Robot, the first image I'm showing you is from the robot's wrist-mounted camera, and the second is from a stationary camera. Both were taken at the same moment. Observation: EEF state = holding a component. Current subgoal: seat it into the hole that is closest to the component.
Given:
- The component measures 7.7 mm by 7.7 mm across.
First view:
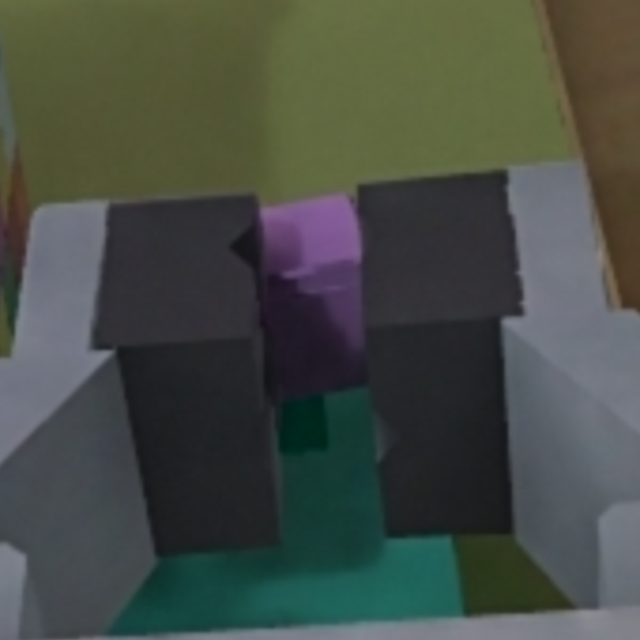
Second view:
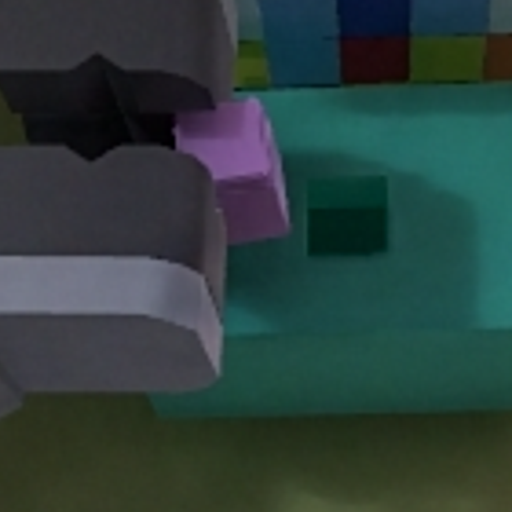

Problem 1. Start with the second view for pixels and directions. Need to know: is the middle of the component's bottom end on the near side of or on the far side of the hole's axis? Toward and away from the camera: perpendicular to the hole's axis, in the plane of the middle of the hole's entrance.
Near side
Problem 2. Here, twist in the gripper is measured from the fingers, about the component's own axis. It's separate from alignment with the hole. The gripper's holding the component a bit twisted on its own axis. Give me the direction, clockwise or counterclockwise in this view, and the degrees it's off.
Counterclockwise, 9.6°
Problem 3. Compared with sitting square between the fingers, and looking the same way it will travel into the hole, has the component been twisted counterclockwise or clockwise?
counterclockwise
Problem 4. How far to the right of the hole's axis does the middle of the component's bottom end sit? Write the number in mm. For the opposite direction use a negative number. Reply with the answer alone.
-9.4
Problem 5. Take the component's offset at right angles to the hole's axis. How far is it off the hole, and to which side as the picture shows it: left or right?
9.4 mm to the left
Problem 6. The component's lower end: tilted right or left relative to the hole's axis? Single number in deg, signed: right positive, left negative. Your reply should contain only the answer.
4.4
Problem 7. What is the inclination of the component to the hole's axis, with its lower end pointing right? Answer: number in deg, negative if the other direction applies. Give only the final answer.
4.4
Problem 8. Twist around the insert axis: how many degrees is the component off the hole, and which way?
7.0°, counterclockwise
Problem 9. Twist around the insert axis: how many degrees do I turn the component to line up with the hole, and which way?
7.0°, clockwise
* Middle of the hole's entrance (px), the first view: (270, 420)
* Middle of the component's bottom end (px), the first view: (323, 356)
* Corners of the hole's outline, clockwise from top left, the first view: (215, 390), (322, 379), (329, 451), (217, 462)
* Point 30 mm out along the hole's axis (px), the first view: (226, 89)
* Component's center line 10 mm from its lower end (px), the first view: (309, 248)
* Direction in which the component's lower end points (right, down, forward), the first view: [0.15, 0.76, 0.63]
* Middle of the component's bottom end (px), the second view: (243, 203)
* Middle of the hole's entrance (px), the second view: (345, 215)
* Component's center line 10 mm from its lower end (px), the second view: (223, 150)
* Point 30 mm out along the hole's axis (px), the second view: (334, 49)
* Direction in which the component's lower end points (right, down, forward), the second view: [0.12, 0.25, 0.96]
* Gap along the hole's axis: 12.8 mm
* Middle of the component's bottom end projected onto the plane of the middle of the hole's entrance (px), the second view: (256, 261)
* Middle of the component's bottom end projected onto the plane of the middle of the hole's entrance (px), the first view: (339, 492)
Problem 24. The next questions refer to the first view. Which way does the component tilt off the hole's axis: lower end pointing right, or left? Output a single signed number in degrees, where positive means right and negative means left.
0.5
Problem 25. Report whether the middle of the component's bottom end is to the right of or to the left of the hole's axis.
Right
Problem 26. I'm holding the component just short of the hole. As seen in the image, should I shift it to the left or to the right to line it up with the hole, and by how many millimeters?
To the left, 4.4 mm
